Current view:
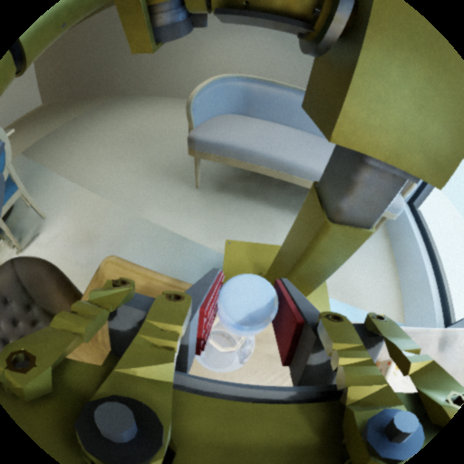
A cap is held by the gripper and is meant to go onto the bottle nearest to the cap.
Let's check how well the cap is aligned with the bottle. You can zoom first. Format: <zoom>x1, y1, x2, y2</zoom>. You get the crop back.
<zoom>190, 270, 300, 380</zoom>
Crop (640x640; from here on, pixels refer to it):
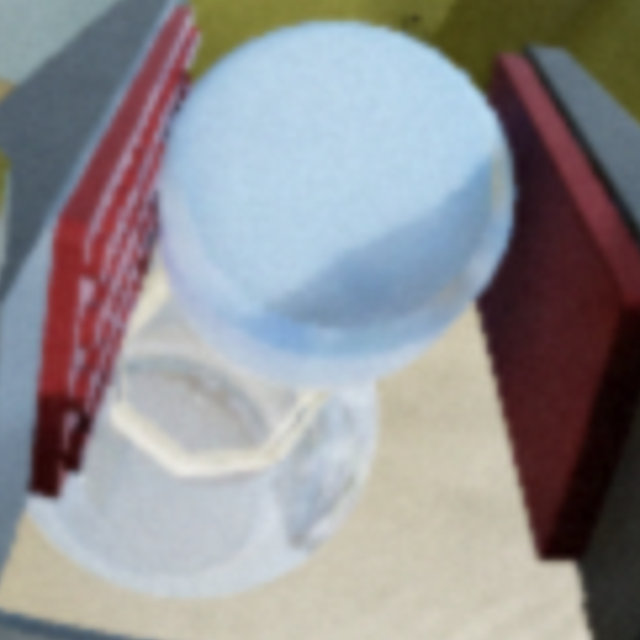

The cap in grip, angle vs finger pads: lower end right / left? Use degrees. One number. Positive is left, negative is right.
-1

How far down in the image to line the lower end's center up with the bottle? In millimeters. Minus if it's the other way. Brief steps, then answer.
Lower end at (318, 240), bottle at (220, 356)
Gap along the axis ≈ 16.9 mm
Pushed straight on, it lands at (293, 277)
Its miss has a component of 80.4 px up in the image
Scale that way ≈ 8.36 px/mm
Offset = 80.4 / 8.36 = 9.6 mm
So: 9.6

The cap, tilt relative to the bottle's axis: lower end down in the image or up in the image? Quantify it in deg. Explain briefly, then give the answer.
Lower end at (318, 240)
20 mm back along its center line: (338, 185)
If it were straight, that would be at (357, 181)
The difference has a component of 4.0 px down in the image
At about 10.79 px/mm, that's 4.0 / 10.79 = 0.4 mm
Its upper end leans asin(0.4 / 20) = 1° that way, so its lower end points up in the image
So: up, 1°

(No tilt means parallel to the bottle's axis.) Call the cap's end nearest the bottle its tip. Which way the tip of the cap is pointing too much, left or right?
It points too much to the right.

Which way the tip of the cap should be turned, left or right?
It should be turned to the left.

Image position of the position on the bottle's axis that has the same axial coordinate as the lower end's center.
(236, 329)

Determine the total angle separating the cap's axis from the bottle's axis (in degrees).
5°
